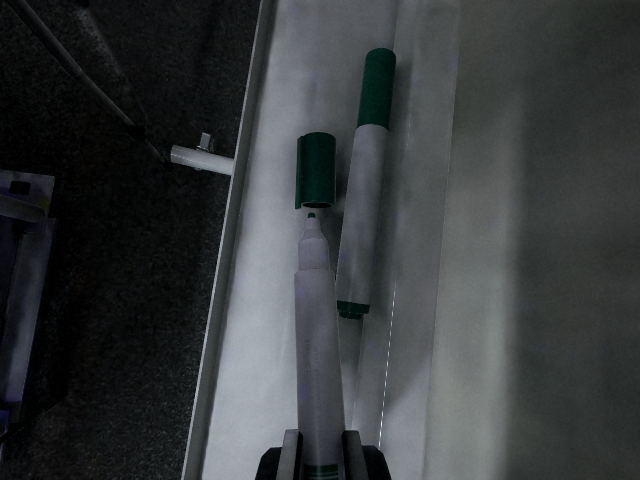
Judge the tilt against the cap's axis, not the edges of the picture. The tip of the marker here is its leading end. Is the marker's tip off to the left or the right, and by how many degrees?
The left, 4°
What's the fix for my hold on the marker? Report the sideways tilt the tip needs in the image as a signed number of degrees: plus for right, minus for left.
4°
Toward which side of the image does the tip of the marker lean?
Left
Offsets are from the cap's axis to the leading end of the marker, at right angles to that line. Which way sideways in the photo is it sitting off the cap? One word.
left
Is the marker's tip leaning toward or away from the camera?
It's leaning away from the camera.
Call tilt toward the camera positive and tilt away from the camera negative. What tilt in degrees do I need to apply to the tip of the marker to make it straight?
+19°
